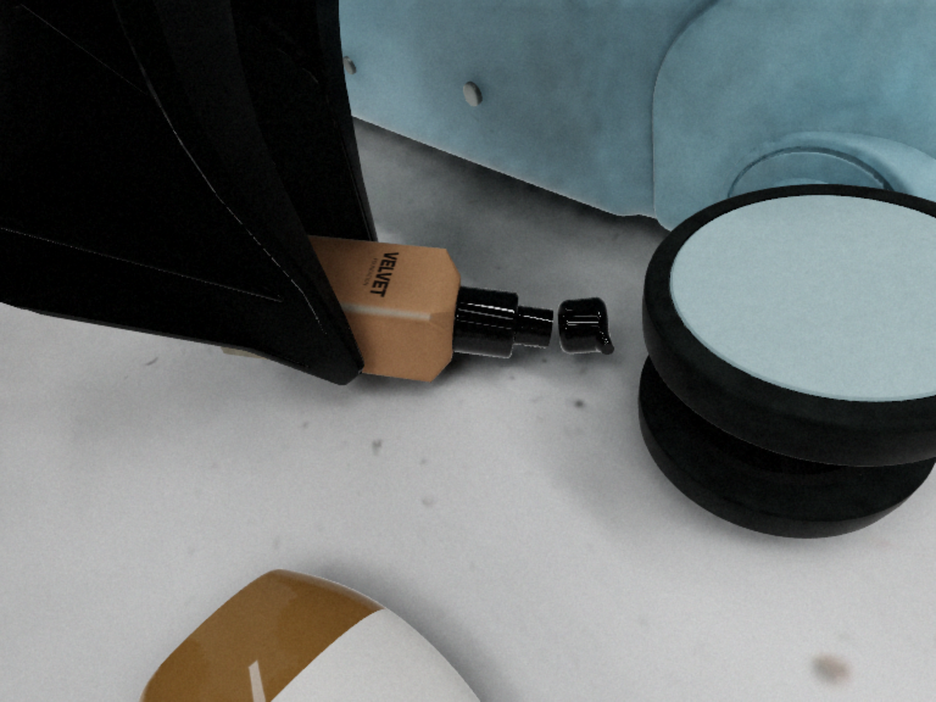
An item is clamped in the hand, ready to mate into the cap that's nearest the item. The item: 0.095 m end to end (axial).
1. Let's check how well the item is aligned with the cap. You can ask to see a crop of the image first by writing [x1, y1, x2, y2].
[400, 230, 600, 430]
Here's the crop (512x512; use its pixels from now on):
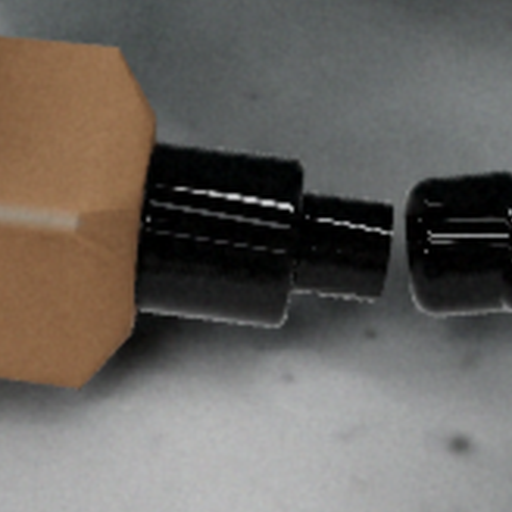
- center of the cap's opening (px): [409, 248]
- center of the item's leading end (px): [384, 252]
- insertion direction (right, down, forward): [0.97, -0.08, -0.24]
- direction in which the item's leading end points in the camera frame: [0.99, 0.12, -0.04]
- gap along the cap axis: 2.9 mm
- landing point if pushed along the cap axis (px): [410, 249]
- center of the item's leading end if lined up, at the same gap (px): [382, 251]
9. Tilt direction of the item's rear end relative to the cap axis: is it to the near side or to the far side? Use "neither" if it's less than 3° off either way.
near side
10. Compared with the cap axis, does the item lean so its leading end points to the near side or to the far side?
far side
